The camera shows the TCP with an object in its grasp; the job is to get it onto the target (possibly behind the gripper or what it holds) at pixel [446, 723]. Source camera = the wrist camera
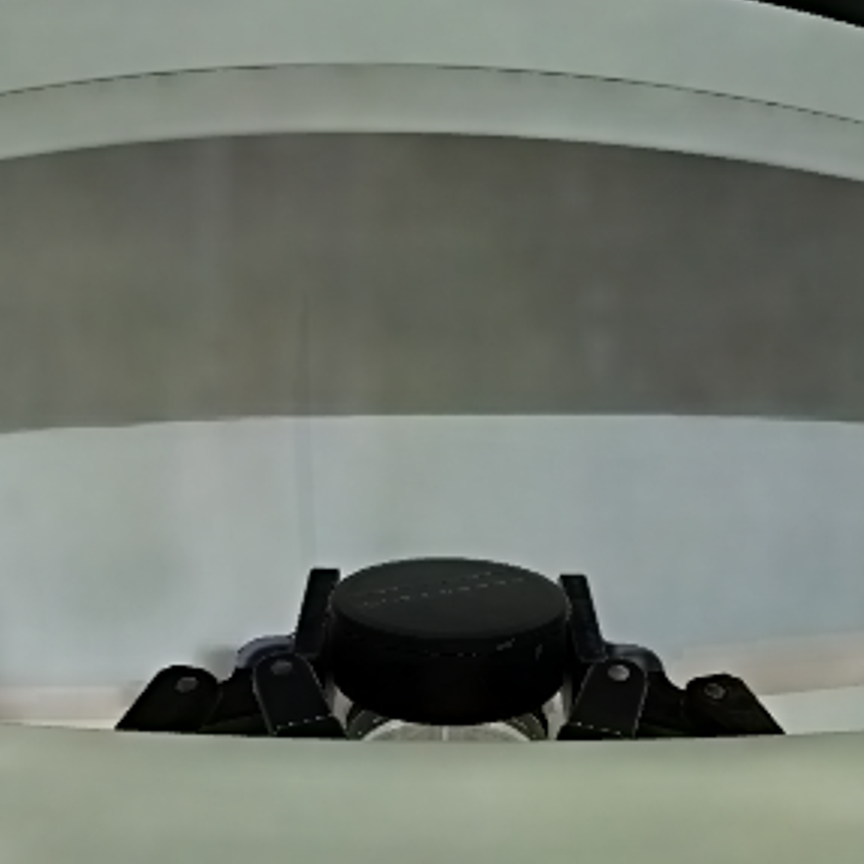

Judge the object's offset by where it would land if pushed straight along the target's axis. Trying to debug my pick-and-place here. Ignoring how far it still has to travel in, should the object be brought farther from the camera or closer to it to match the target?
Closer
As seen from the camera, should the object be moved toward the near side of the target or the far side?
near
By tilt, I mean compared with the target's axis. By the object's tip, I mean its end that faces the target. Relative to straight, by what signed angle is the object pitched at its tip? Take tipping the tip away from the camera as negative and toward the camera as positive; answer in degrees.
+8.6°
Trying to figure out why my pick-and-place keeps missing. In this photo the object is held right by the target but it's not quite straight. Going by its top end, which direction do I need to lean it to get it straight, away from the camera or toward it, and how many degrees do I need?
Toward the camera, 8.6°
